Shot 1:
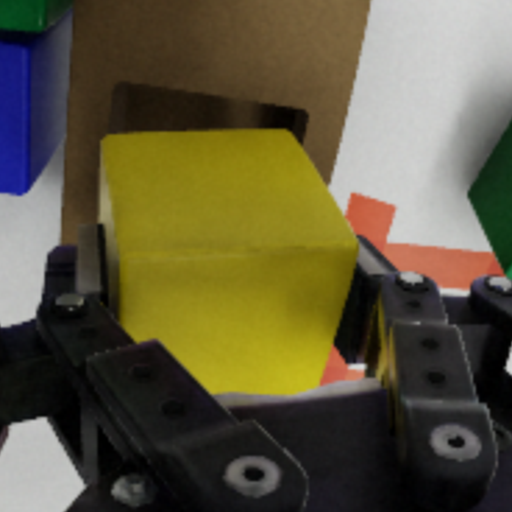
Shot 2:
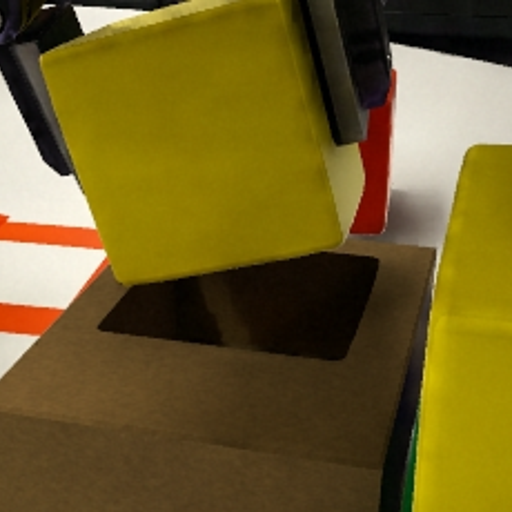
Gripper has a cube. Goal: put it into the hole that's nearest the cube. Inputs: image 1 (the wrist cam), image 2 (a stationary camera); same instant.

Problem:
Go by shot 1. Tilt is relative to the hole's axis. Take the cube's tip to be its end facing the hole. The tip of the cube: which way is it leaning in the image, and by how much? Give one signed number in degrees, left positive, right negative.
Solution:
16°

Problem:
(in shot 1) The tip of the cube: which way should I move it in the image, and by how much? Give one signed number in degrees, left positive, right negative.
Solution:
-16°

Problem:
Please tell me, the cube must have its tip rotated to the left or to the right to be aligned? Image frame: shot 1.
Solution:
To the right.

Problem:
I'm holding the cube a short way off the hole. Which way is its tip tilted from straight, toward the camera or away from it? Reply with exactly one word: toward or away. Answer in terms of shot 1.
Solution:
toward

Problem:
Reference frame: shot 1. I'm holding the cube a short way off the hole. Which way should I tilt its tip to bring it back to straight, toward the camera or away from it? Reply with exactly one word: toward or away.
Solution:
away

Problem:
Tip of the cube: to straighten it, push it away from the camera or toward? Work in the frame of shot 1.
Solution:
Away

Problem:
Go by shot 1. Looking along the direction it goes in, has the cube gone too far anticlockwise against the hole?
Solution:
Yes

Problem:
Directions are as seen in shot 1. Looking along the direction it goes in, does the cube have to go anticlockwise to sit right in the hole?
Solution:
No

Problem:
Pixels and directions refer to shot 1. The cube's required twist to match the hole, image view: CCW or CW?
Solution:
CW
